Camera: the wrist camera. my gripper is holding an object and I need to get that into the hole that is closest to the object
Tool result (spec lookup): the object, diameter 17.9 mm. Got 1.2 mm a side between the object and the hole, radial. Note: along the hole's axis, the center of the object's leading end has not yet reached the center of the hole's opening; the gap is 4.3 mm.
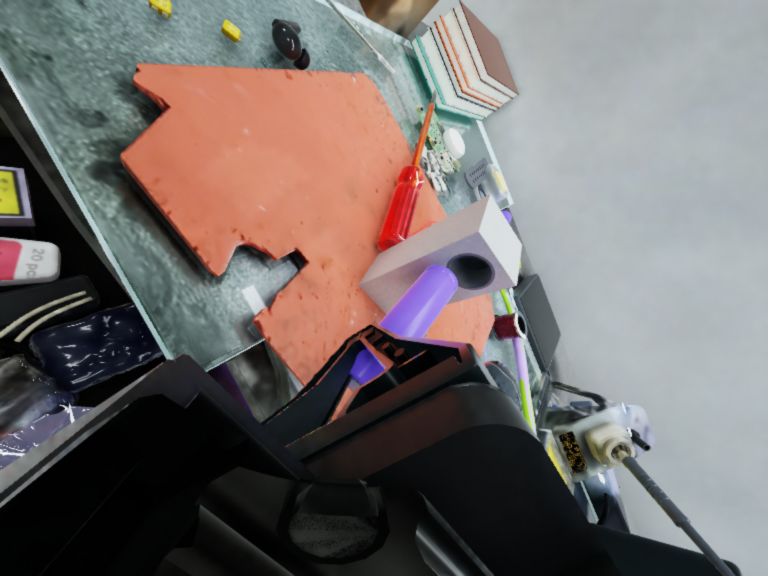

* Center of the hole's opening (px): [469, 272]
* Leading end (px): [441, 278]
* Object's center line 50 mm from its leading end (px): [383, 351]
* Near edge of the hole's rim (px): [475, 256]
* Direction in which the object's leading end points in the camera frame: [0.58, -0.60, 0.55]
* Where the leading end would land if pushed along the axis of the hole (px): [444, 273]
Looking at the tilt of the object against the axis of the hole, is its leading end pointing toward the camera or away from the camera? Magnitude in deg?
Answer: Toward, 1 degree
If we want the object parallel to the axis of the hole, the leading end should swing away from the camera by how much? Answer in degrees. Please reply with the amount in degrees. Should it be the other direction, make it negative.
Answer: +1
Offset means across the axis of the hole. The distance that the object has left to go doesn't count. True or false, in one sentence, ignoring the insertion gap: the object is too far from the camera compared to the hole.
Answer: True, it is too far from the camera.
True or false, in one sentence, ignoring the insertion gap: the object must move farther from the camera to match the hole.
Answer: False, it must not move farther from the camera.
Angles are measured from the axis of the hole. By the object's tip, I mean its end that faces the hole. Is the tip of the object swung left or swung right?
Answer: It's swung right.
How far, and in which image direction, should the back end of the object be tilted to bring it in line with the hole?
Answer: 12° to the right
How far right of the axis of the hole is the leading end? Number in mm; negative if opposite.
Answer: -12
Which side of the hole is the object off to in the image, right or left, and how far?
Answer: Left, 12 mm
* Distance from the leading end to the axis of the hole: 13 mm
